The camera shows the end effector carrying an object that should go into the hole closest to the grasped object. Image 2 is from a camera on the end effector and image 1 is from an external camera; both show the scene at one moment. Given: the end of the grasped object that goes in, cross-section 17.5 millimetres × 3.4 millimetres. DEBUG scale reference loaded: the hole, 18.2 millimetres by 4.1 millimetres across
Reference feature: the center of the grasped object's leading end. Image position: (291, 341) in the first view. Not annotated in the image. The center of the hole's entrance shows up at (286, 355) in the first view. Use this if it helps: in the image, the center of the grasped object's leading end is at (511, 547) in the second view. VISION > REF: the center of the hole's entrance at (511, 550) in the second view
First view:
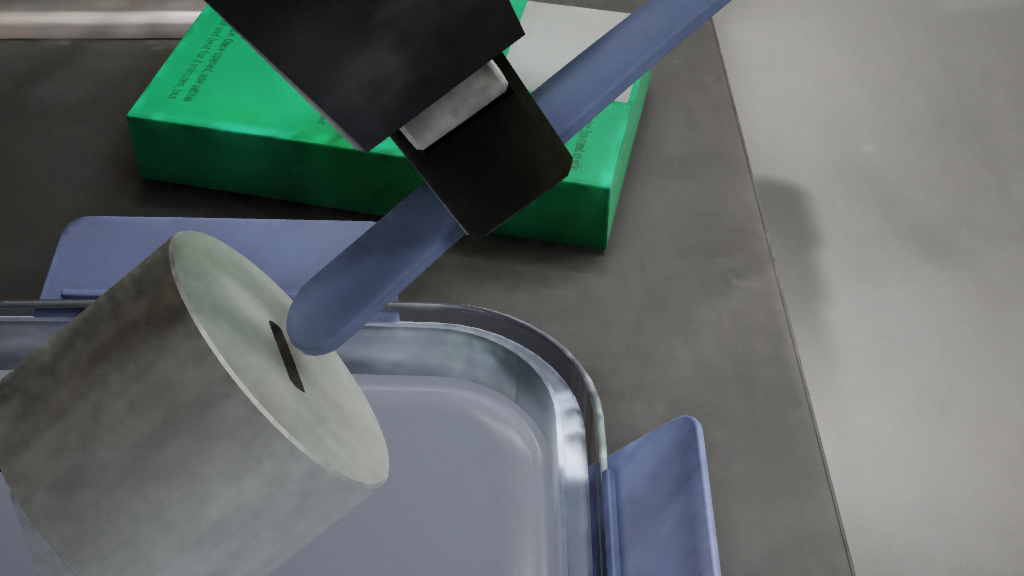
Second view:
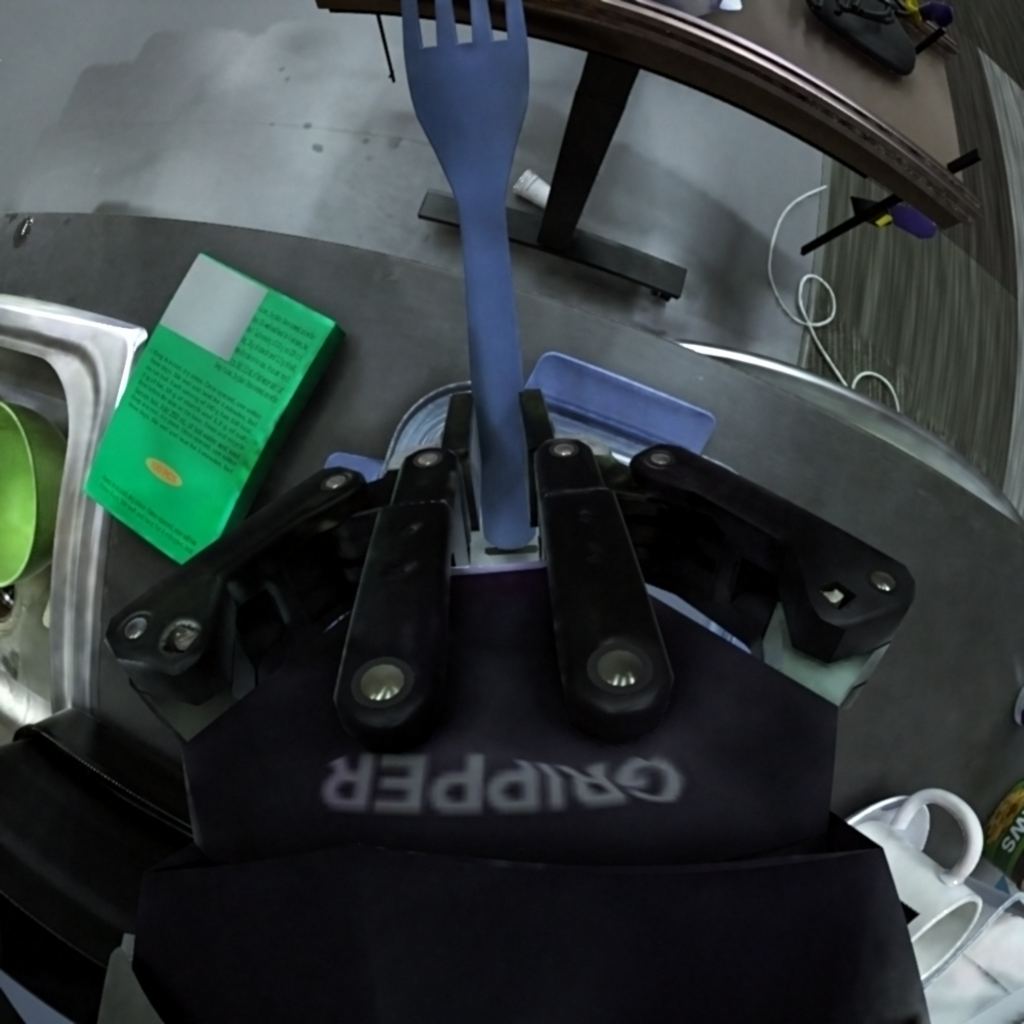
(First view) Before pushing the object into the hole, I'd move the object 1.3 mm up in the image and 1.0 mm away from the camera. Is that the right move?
Not yet. That move goes the wrong way. Swing the object's tail end 3 deg toward the camera, pivoting on its leading end. Move the object 1.3 mm down in the image and 1.0 mm away from the camera. Then guide it straight in.
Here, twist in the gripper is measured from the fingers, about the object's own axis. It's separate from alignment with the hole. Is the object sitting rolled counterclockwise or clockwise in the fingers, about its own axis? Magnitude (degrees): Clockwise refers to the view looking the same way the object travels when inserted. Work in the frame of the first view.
0 deg
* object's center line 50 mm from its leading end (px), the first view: (512, 154)
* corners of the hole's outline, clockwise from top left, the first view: (266, 317), (281, 328), (306, 394), (291, 383)
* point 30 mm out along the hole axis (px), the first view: (418, 248)
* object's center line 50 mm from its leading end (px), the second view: (498, 414)
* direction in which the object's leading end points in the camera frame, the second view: [0.07, 0.78, 0.62]
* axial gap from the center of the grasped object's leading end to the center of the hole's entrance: 2.6 mm
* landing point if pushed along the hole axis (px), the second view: (511, 553)
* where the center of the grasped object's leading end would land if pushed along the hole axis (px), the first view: (280, 350)
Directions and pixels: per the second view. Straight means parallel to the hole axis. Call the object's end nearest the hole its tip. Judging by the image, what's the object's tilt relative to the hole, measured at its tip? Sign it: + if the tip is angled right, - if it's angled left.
3°
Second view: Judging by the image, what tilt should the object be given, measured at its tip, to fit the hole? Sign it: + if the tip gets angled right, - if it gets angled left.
-3°
